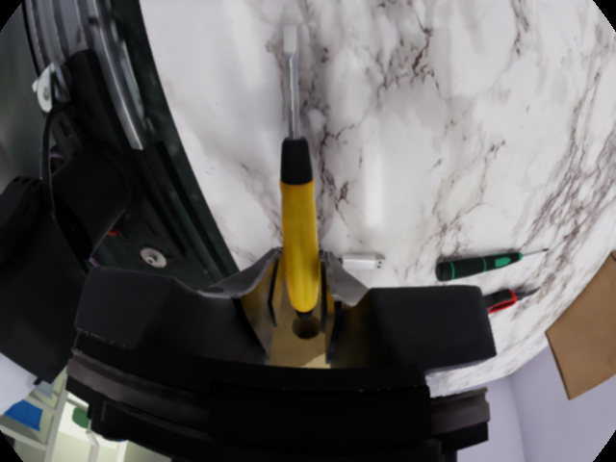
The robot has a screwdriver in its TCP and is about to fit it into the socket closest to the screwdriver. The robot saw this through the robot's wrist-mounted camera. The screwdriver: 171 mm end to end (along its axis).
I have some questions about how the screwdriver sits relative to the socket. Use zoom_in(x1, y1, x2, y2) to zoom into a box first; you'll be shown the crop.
zoom_in(250, 220, 400, 370)
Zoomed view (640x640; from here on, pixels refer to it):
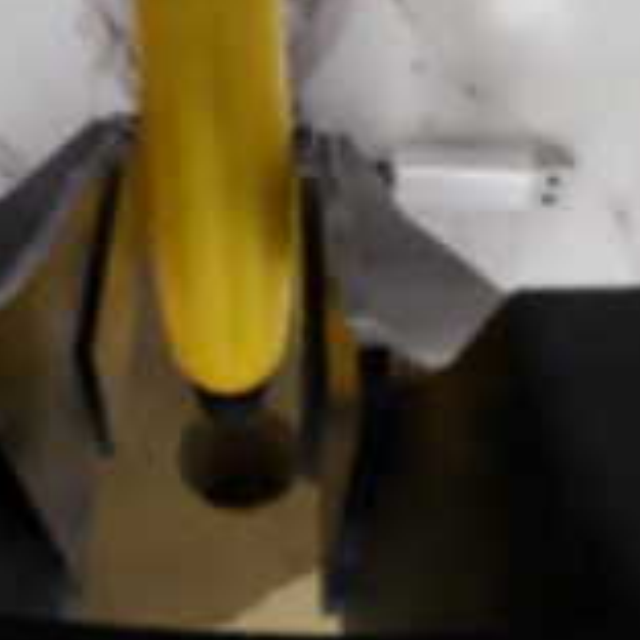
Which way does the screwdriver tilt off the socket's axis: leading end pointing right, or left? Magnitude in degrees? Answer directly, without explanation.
Left, 2°
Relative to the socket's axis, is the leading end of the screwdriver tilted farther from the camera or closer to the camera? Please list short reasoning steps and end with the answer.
Leading end at (231, 406)
50 mm back along its center line: (218, 188)
If it were straight, that would be at (206, 217)
The difference has a component of 28.5 px farther from the camera
At about 5.65 px/mm, that's 28.5 / 5.65 = 5.0 mm
Its tail end leans asin(5.0 / 50) = 6° that way, so its leading end points closer to the camera
So: Closer
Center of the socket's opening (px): (239, 453)
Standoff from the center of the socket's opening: 17.0 mm
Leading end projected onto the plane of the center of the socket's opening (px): (238, 452)
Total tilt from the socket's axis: 6°
